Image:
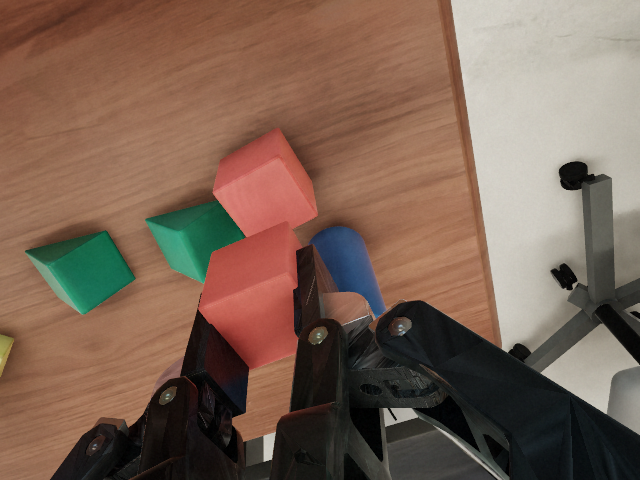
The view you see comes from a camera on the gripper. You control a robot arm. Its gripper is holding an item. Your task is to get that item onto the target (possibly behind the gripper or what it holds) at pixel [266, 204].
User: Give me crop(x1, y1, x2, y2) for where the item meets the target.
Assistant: crop(140, 60, 430, 350)
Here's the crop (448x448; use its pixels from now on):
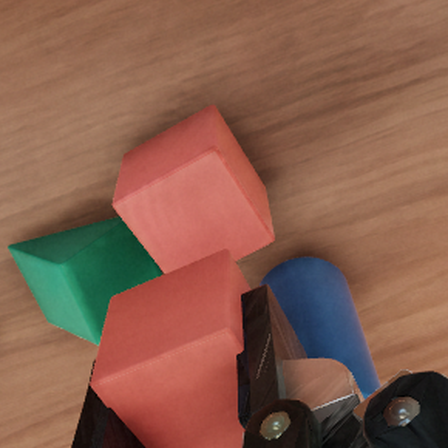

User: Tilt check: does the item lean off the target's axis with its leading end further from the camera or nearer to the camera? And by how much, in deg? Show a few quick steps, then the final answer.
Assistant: If it were straight, the item would be seen about 37° from end-on
It's seen about 36° from end-on
Its tail end leans 37 - 36 = 1° nearer to the camera, so its leading end points further from the camera
Answer: Further, 1°

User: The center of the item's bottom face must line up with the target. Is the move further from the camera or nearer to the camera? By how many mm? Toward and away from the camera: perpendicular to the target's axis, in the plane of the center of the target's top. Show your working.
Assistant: Leading end at [198, 321], target at [195, 223]
Gap along the axis ≈ 23.6 mm
Pushed straight on, it lands at [198, 265]
Its miss has a component of 41.4 px further from the camera
Scale that way ≈ 3.47 px/mm
Offset = 41.4 / 3.47 = 11.9 mm
Answer: Nearer, 11.9 mm

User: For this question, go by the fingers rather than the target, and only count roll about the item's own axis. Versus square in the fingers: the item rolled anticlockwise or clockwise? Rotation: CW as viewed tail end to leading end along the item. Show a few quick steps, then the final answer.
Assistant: Across its leading end, its midline runs from [142, 344] to [257, 297]
Square in the fingers, that would run from [143, 345] to [256, 295]
So it's rolled about 2° clockwise
Answer: Clockwise

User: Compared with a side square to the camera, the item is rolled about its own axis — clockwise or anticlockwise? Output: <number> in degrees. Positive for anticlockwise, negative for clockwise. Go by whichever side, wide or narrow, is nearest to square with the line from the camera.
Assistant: 27

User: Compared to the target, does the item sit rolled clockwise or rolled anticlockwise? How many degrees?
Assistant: Clockwise, 5°

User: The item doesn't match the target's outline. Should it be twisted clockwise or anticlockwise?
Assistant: anticlockwise

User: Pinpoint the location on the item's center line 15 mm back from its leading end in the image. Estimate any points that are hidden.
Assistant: [198, 363]

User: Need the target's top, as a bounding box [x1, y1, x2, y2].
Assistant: [109, 145, 277, 293]

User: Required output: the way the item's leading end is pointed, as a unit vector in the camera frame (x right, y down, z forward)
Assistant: [-0.09, -0.54, 0.84]

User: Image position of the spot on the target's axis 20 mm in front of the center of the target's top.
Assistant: [195, 267]

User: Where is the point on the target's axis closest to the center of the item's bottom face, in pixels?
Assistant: [195, 276]
